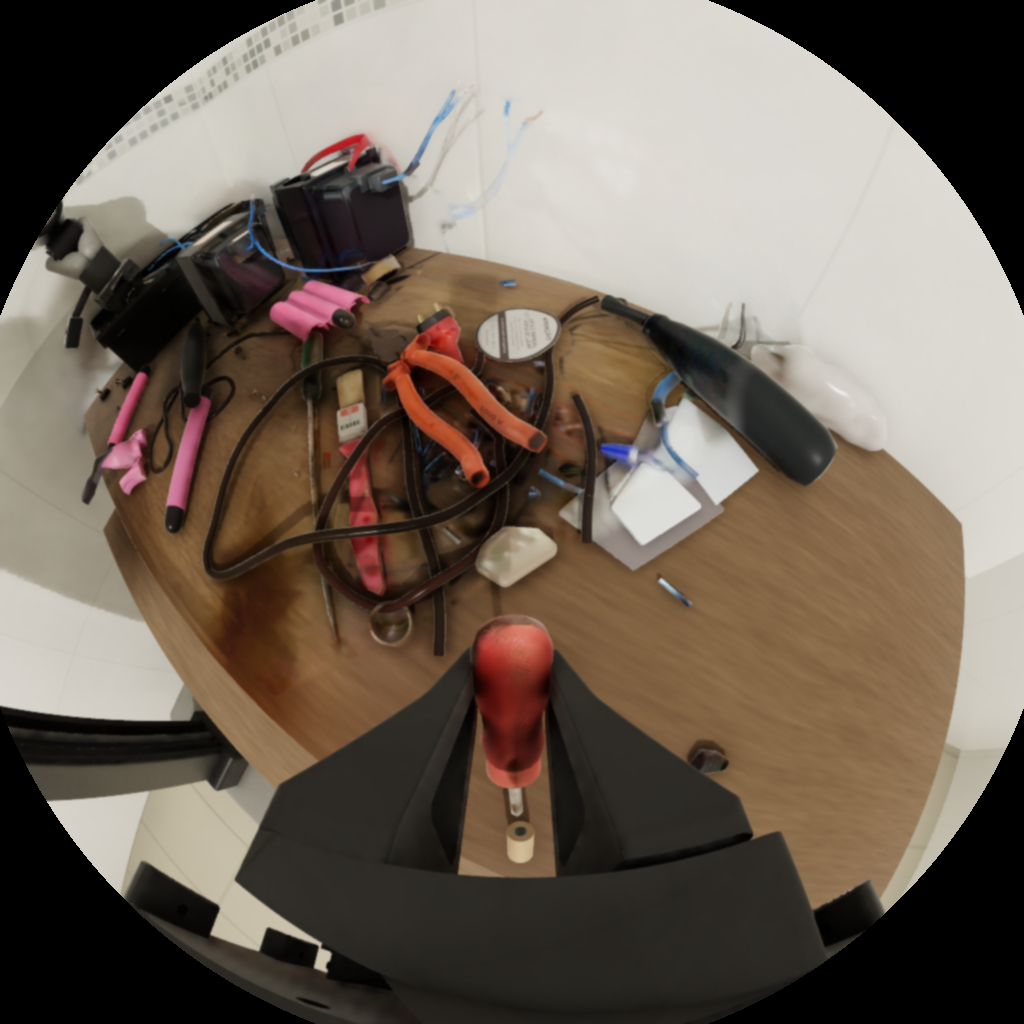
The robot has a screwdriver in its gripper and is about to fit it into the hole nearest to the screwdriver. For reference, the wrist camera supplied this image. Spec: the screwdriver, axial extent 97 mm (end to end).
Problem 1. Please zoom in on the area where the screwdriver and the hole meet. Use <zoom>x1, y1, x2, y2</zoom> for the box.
<zoom>440, 750, 580, 890</zoom>
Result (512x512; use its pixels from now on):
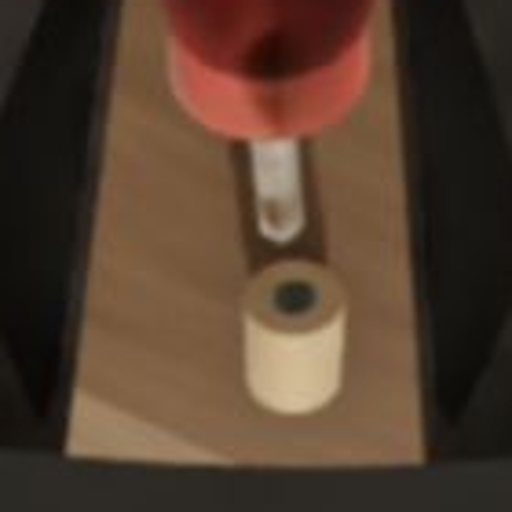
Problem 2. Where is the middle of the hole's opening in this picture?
(294, 297)
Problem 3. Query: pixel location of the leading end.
(282, 236)
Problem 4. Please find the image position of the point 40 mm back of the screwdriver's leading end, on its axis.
(277, 38)
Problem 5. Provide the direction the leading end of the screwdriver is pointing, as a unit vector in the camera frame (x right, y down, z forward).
[0.02, 0.97, 0.26]
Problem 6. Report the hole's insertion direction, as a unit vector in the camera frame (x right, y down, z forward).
[0.01, 0.98, 0.19]
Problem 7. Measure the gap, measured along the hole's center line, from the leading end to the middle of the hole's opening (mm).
24 mm
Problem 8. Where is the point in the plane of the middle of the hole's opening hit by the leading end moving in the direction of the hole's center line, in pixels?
(282, 331)
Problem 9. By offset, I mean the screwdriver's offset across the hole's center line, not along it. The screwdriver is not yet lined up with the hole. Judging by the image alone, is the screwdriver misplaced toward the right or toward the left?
Toward the left
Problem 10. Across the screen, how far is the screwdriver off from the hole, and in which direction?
1 mm to the left
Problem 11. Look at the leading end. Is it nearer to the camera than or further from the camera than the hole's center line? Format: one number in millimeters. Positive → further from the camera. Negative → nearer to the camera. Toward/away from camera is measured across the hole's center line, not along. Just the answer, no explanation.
-5
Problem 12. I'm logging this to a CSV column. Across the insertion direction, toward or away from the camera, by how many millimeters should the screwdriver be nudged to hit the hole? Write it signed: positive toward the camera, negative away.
-5
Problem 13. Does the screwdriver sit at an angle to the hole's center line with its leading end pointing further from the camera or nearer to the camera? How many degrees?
further, 4.0°
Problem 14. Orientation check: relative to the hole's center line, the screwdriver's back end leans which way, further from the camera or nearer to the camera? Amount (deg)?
nearer, 4.0°
